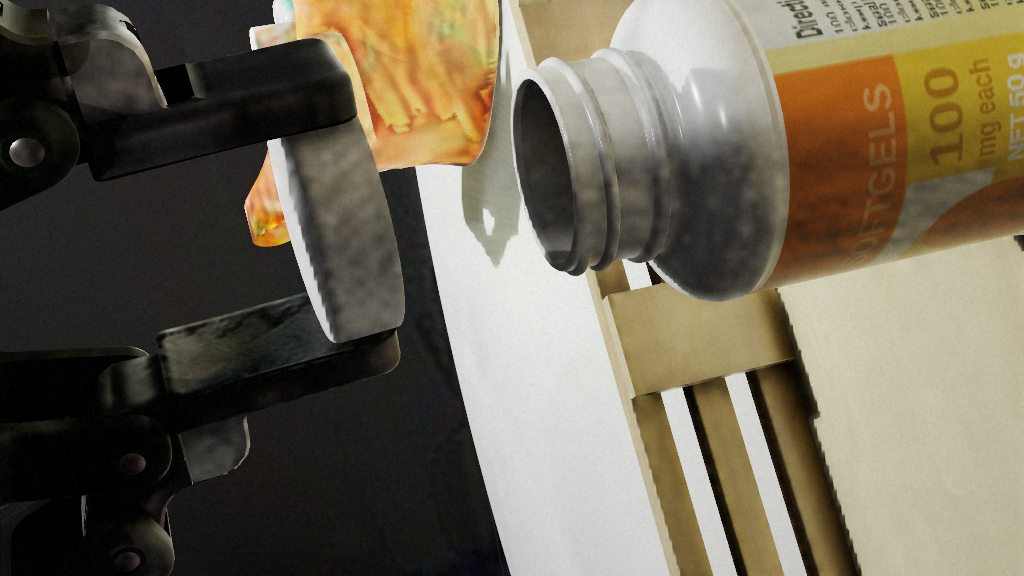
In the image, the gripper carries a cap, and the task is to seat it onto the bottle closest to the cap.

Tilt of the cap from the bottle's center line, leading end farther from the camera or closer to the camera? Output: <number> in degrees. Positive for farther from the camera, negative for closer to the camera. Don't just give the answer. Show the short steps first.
Leading end at x=364, y=205
10 mm back along its center line: x=304, y=220
If it were straight, that would be at x=303, y=216
The difference has a component of 0.2 px closer to the camera
At about 0.48 px/mm, that's 0.2 / 0.48 = 0.4 mm
Its rear end leans asin(0.4 / 10) = 2° that way, so its leading end points farther from the camera
Answer: 2
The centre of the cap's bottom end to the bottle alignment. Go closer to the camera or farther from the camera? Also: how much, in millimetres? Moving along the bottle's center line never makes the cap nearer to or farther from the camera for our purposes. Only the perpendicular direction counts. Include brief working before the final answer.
Leading end at x=364, y=205, bottle at x=541, y=171
Gap along the axis ≈ 31.3 mm
Pushed straight on, it lands at x=548, y=170
Its miss has a component of 7.0 px closer to the camera
Scale that way ≈ 1.65 px/mm
Offset = 7.0 / 1.65 = 4.2 mm
Answer: 4.2 mm farther
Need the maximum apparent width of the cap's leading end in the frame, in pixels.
254
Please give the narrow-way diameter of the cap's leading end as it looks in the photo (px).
41
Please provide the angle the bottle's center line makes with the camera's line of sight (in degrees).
74
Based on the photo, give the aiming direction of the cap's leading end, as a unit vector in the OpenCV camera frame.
[0.93, -0.27, 0.26]
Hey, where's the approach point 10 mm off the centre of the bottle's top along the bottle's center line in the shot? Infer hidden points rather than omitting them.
x=485, y=182
